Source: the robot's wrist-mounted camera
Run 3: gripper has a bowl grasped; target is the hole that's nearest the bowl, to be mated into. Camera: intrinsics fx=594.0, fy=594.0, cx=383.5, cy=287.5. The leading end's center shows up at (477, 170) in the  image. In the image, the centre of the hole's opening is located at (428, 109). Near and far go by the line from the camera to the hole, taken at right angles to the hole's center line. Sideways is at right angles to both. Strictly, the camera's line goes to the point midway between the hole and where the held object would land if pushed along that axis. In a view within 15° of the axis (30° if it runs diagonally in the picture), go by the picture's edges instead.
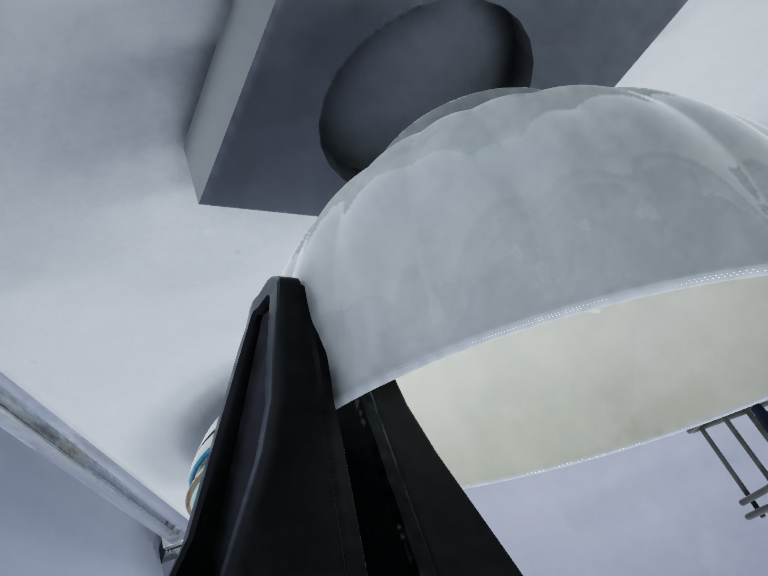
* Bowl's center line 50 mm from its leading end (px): (540, 351)
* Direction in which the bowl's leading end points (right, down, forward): [-0.20, -0.86, 0.47]
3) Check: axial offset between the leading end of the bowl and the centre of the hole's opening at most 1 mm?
No
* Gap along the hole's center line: 42.1 mm
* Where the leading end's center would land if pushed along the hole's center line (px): (414, 71)
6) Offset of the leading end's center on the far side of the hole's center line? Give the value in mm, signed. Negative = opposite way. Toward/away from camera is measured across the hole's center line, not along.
-16.0
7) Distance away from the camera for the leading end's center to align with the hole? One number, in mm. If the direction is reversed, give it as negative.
16.0
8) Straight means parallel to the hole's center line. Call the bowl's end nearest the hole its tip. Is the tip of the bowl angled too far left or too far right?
Too far right
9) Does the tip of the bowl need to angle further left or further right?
Further left
